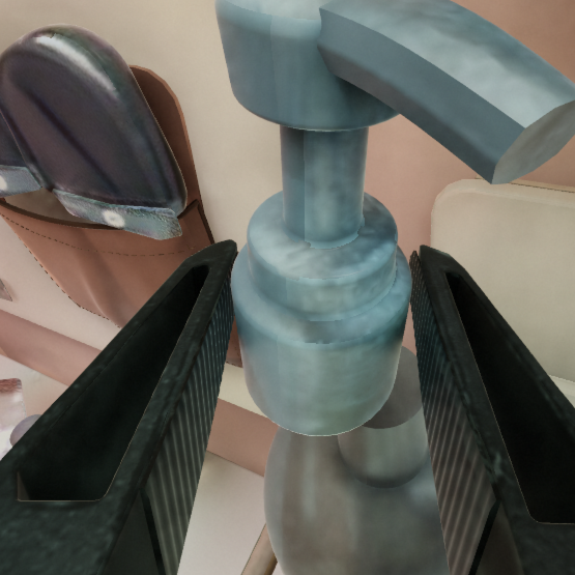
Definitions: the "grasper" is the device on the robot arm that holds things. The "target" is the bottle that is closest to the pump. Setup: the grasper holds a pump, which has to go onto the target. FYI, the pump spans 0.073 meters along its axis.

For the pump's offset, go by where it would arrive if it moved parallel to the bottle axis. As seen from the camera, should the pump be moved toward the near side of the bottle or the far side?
far
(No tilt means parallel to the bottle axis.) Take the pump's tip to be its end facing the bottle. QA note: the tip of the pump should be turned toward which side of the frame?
Right
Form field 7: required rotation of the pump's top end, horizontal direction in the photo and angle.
Left, 7°
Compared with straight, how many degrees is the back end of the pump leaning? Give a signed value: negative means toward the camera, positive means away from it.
-3°
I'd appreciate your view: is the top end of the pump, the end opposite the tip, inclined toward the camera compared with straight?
Yes
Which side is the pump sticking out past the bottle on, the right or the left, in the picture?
left
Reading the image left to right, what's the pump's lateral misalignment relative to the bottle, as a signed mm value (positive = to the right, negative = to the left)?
-11.9 mm
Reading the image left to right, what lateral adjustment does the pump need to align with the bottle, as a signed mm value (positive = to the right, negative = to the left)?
+11.9 mm
